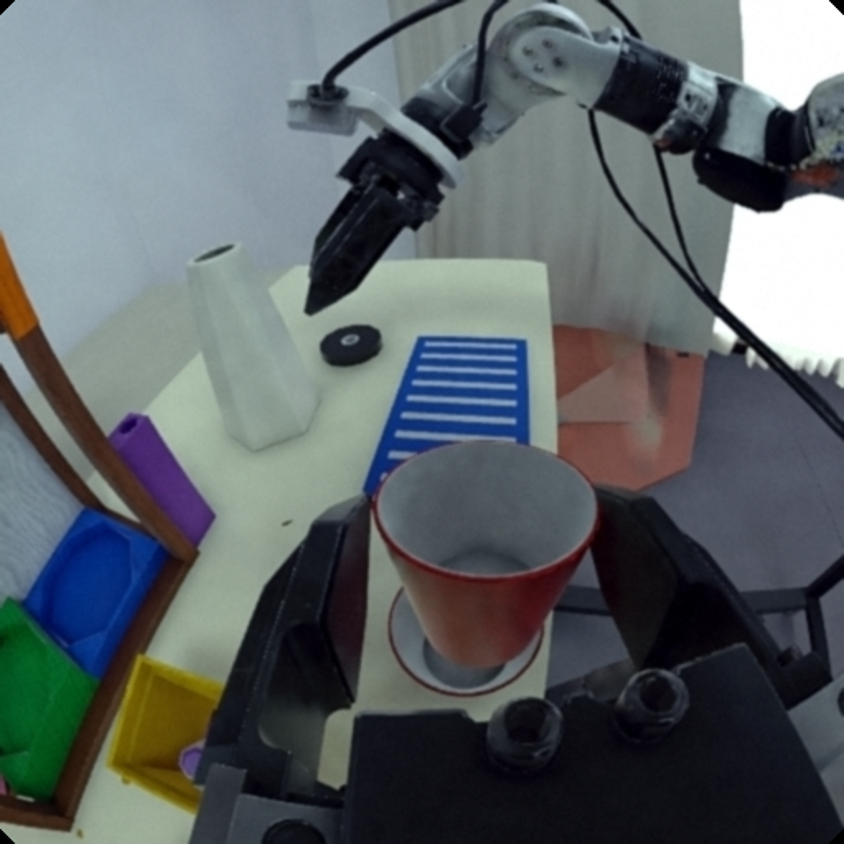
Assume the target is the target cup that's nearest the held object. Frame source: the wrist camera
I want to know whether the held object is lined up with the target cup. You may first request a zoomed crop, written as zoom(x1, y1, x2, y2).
zoom(350, 490, 700, 840)
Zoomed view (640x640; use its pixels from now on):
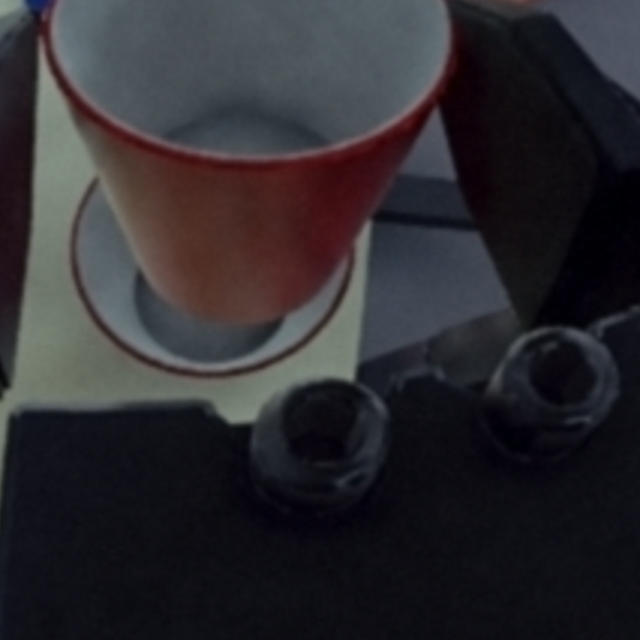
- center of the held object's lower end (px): (239, 239)
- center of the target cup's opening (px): (213, 240)
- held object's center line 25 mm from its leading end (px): (245, 142)
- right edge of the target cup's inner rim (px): (347, 240)
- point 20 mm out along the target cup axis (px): (213, 201)
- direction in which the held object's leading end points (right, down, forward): [0.06, 0.90, 0.44]
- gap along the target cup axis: 11.2 mm
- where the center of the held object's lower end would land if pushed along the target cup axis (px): (237, 258)
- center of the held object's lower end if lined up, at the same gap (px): (213, 219)

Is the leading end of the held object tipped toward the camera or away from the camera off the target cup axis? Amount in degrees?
16.3 degrees toward

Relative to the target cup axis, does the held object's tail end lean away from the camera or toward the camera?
away

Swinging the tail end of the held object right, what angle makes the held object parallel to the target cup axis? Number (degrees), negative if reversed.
0.0

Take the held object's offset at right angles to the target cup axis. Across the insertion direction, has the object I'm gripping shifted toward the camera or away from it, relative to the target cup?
It has shifted toward the camera.
